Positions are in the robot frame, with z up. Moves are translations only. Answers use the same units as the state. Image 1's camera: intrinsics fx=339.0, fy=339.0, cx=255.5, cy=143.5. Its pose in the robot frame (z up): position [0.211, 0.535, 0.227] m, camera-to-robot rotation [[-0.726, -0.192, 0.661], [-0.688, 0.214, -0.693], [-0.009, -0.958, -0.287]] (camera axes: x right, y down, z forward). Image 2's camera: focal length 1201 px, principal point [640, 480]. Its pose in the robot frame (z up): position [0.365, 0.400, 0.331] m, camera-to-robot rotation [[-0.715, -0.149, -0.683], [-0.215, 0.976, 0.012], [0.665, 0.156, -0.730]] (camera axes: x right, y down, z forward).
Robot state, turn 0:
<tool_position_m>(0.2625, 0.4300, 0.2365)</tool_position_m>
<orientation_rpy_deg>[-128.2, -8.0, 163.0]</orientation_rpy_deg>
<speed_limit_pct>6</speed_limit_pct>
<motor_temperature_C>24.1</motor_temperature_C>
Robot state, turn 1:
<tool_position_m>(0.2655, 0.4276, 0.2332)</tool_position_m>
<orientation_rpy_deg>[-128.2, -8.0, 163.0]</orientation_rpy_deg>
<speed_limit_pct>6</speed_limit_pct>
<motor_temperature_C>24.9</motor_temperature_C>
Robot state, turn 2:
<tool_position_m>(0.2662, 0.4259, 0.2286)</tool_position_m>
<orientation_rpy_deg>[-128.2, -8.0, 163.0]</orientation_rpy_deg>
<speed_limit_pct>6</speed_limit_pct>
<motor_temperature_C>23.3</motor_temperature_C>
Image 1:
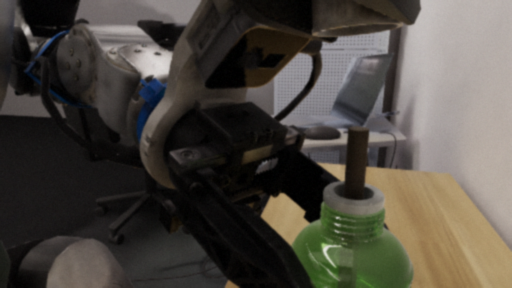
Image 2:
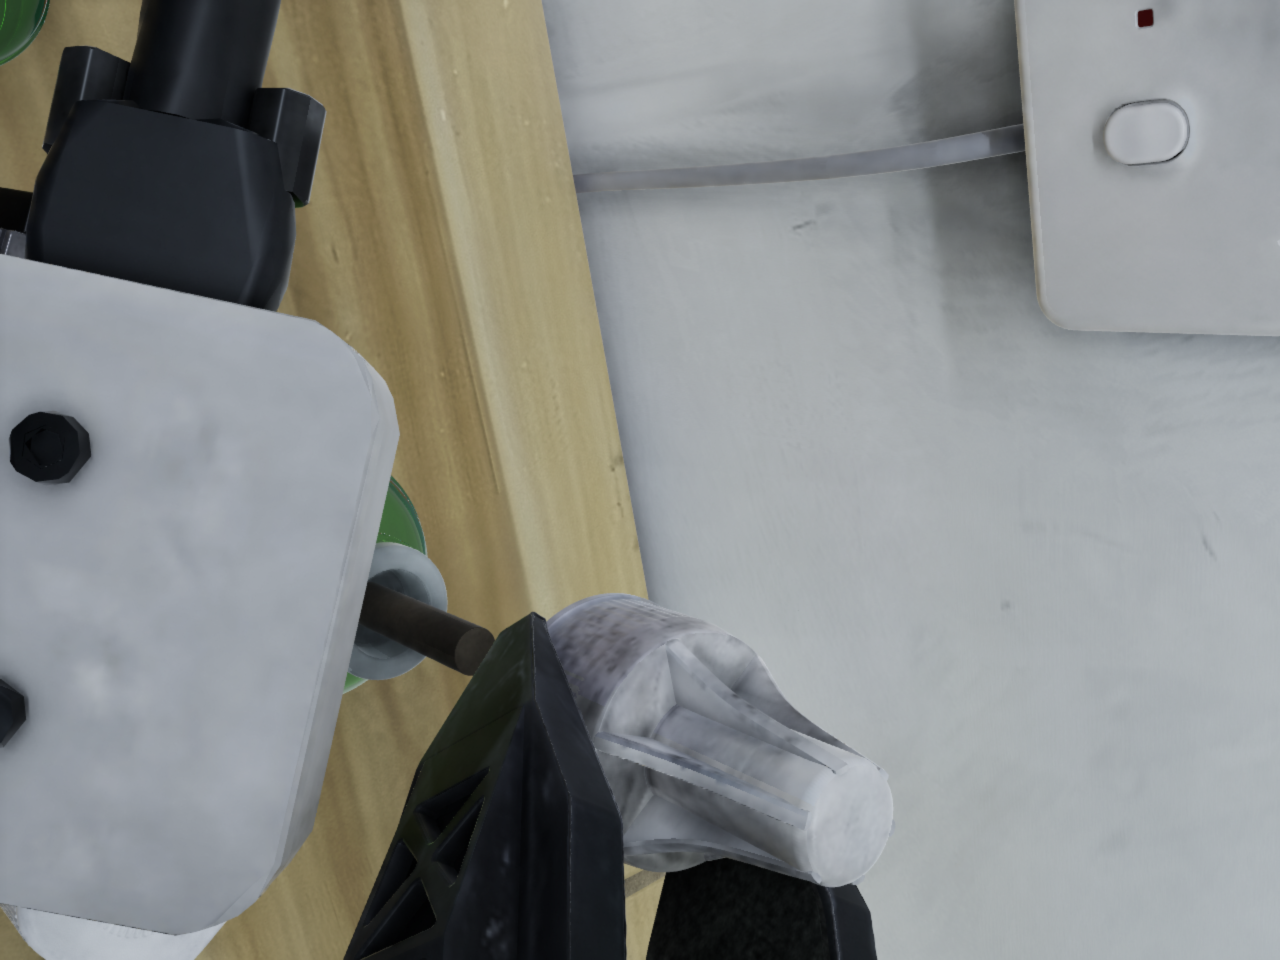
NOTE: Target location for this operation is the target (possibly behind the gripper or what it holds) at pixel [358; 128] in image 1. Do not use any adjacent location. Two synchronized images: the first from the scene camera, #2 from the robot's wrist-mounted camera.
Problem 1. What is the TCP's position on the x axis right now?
0.2662 m

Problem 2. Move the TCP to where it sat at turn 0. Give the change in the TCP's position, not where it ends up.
(-0.0037, 0.0041, 0.0079)

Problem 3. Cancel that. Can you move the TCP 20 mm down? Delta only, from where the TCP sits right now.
(0.0000, 0.0000, -0.0200)
